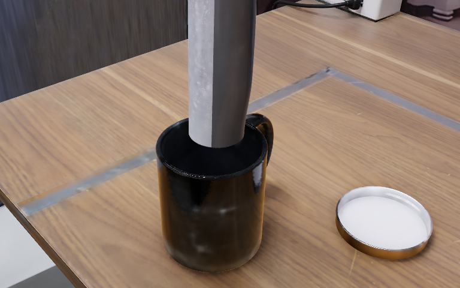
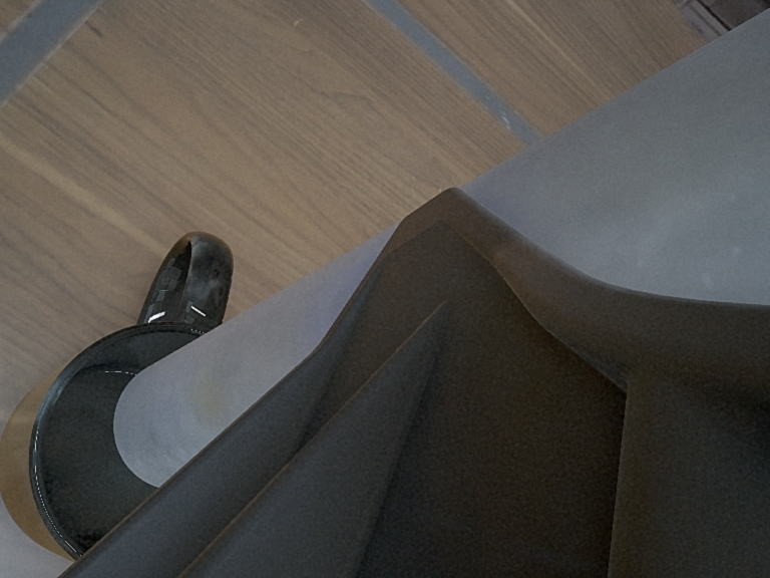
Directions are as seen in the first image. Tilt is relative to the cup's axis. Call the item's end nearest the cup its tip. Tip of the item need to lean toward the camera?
No
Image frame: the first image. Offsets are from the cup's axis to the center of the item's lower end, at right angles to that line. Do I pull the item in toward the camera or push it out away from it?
Pull it in toward the camera, 7.4 mm.
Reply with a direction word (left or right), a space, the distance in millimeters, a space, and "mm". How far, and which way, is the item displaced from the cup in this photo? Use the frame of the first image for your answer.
right 3.7 mm
